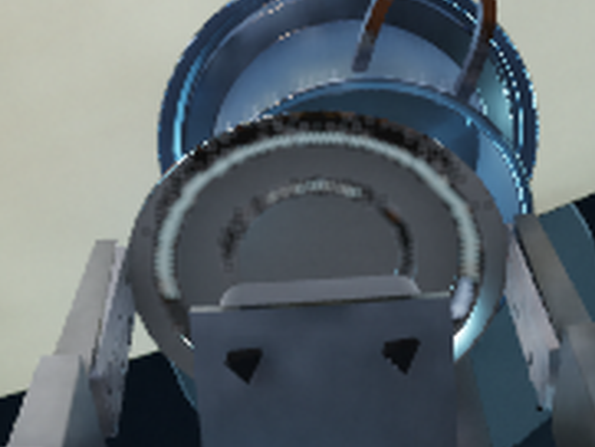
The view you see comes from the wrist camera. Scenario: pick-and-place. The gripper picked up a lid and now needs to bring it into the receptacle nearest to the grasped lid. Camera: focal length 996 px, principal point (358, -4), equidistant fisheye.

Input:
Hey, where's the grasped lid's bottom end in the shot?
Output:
(317, 257)
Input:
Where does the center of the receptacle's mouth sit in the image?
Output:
(366, 238)
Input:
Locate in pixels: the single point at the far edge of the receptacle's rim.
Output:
(381, 364)
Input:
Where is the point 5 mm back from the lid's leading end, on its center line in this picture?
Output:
(318, 272)
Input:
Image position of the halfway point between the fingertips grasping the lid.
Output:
(317, 265)
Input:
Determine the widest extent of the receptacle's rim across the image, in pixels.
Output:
315 px
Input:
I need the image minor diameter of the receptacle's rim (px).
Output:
271 px
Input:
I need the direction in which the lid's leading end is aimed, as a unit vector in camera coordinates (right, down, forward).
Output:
[-0.07, -0.36, 0.93]
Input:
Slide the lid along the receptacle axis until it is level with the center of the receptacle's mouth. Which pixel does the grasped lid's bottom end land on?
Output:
(316, 243)
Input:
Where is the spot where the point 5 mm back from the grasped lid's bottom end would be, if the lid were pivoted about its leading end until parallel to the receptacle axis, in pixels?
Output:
(318, 270)
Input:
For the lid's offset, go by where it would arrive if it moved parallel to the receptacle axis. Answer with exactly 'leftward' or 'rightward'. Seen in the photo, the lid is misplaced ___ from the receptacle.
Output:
leftward
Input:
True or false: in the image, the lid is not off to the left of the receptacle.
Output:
False
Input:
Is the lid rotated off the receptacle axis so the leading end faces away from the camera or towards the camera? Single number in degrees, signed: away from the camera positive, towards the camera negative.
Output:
-6
